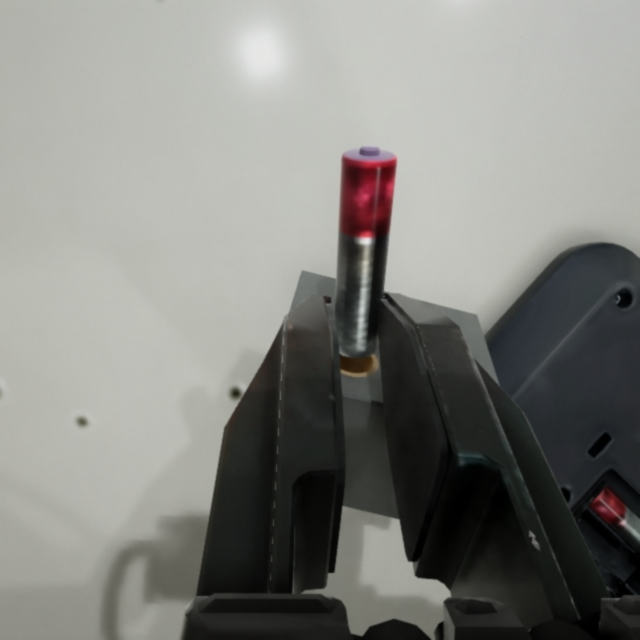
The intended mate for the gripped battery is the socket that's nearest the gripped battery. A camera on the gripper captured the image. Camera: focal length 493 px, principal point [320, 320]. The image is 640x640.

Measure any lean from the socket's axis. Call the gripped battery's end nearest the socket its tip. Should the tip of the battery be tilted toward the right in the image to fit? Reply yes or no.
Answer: no

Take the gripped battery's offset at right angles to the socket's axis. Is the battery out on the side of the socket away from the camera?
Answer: No
